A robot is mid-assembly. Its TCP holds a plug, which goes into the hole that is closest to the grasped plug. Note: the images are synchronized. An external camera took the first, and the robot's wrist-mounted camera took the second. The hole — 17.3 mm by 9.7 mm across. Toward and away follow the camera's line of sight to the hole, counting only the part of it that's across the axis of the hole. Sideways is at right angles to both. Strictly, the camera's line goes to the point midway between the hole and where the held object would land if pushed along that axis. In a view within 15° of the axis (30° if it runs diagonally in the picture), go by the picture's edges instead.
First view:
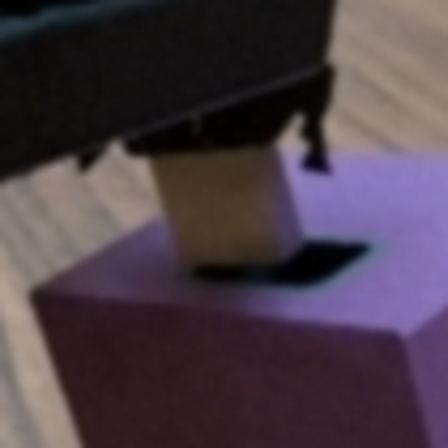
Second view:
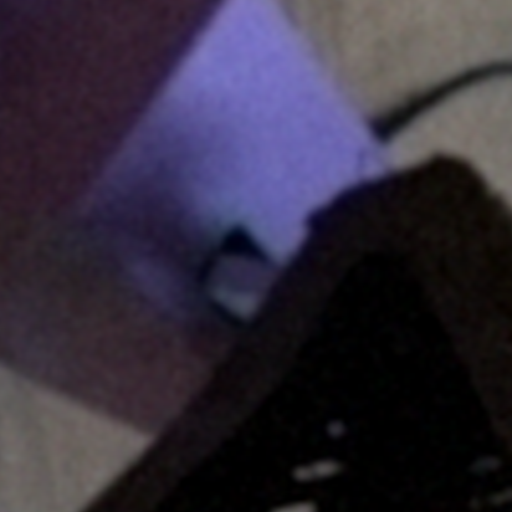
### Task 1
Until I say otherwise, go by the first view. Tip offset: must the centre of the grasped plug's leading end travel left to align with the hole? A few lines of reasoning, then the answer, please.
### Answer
Leading end at x=242, y=254, hole at x=279, y=260
Gap along the axis ≈ 1.4 mm
Pushed straight in, it lands at x=246, y=267
Its miss has a component of 33.9 px left
Scale that way ≈ 10.73 px/mm
Offset = 33.9 / 10.73 = 3.2 mm
So: No

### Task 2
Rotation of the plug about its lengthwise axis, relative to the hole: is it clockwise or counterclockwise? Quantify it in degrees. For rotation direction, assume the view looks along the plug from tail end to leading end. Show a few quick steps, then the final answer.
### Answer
Across its leading end, its midline runs from x=190, y=255 to x=295, y=252
Matched to the hole, that would run from x=198, y=250 to x=288, y=257
So it's rolled about 11° counterclockwise
So: Counterclockwise, 11°

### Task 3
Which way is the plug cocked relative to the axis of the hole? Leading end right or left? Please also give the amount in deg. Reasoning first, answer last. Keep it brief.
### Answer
Leading end at x=242, y=254
10 mm back along its center line: x=212, y=154
If it were straight, that would be at x=212, y=154
The difference has a component of 0.1 px right
At about 11.02 px/mm, that's 0.1 / 11.02 = 0.0 mm
Its tail end leans asin(0.0 / 10) = 0° that way
So: 0°
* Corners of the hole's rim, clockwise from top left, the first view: x=181, y=277, x=249, y=235, x=381, y=243, x=313, y=289
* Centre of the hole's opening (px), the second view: x=256, y=295
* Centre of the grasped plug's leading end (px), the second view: x=244, y=295
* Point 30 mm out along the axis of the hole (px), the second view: x=468, y=322
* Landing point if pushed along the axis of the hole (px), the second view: x=235, y=294

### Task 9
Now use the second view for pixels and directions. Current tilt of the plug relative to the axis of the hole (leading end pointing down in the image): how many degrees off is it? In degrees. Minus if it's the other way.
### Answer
0
